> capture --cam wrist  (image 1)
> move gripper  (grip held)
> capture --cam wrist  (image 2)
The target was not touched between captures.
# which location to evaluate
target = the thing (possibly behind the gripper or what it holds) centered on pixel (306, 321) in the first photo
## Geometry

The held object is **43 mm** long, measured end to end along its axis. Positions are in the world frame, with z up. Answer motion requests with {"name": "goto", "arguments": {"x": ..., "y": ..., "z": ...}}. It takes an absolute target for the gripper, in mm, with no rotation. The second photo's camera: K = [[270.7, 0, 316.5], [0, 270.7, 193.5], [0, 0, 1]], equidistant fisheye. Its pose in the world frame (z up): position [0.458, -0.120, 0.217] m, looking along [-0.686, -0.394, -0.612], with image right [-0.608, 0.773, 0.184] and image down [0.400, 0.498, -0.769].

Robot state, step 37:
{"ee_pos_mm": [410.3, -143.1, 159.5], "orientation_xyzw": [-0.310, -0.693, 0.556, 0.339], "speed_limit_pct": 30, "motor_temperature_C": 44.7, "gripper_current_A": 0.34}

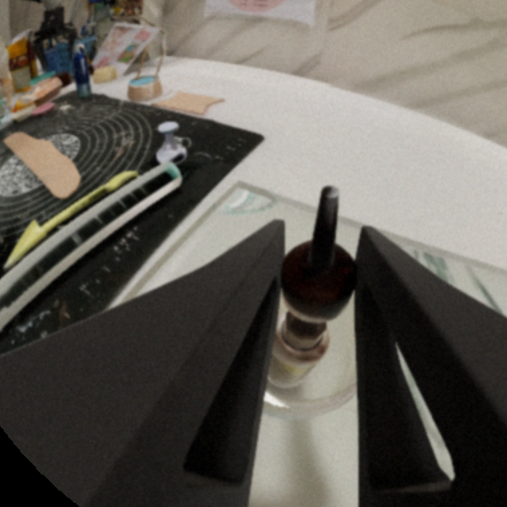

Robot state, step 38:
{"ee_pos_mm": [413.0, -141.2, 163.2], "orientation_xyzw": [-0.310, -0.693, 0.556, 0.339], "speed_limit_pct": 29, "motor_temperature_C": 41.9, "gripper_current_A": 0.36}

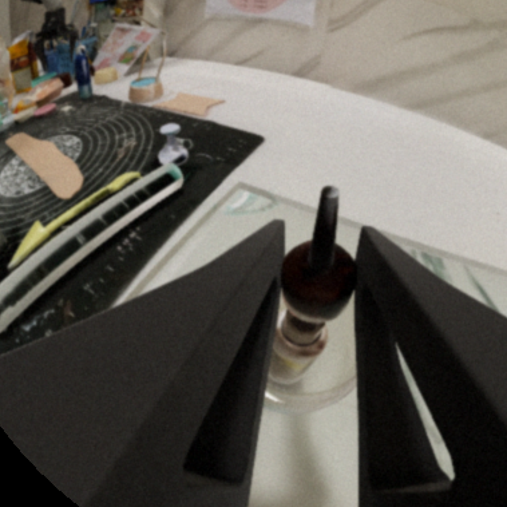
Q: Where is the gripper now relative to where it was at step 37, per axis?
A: [2.7, 1.9, 3.7]

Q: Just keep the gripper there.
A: {"name": "goto", "arguments": {"x": 413.0, "y": -141.2, "z": 163.2}}
